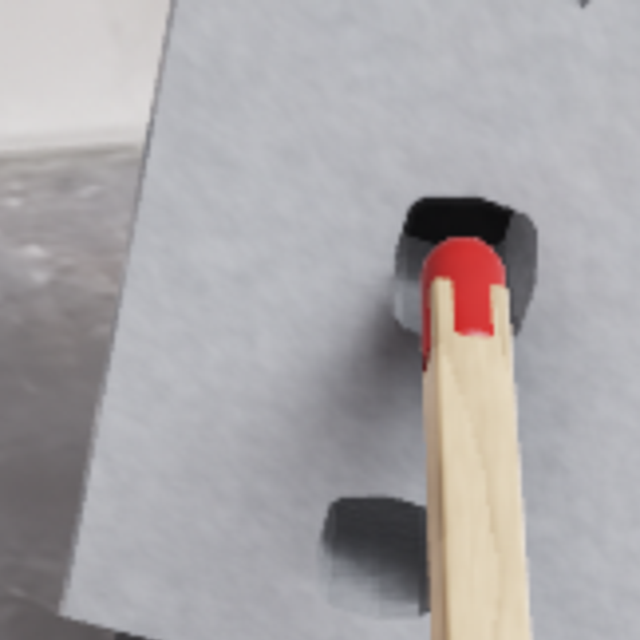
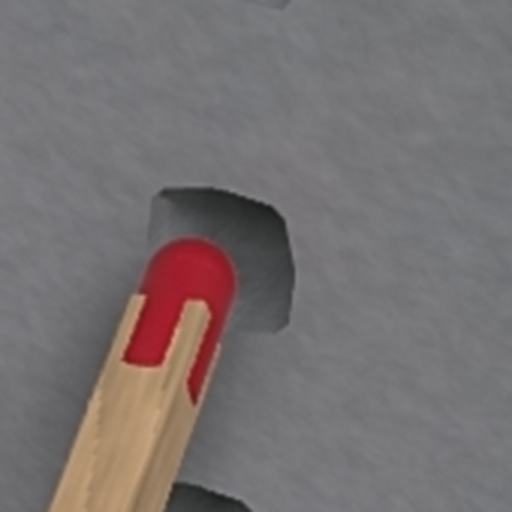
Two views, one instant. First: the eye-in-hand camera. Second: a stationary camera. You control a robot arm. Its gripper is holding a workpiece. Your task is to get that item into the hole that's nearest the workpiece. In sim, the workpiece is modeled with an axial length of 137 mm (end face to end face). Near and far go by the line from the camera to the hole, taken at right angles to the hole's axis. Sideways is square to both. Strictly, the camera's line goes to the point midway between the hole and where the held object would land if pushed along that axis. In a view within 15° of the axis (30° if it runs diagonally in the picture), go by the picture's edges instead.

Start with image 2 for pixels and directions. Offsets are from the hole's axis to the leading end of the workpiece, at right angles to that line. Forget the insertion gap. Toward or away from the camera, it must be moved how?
Away from the camera
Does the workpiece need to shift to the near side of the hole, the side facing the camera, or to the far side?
far
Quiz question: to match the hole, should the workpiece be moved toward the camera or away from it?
Away from it
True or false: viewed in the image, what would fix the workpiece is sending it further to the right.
True
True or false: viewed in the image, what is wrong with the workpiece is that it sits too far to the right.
False
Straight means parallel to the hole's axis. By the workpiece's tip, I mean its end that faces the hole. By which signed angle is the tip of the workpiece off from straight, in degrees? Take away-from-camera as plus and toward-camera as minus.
-16°
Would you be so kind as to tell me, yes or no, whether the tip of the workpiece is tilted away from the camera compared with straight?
No
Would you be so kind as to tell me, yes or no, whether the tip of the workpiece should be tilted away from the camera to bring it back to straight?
Yes
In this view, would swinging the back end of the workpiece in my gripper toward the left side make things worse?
No
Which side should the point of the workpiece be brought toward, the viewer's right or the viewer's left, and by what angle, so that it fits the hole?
The viewer's right, 18°
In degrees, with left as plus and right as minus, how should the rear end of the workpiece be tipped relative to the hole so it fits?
+18°
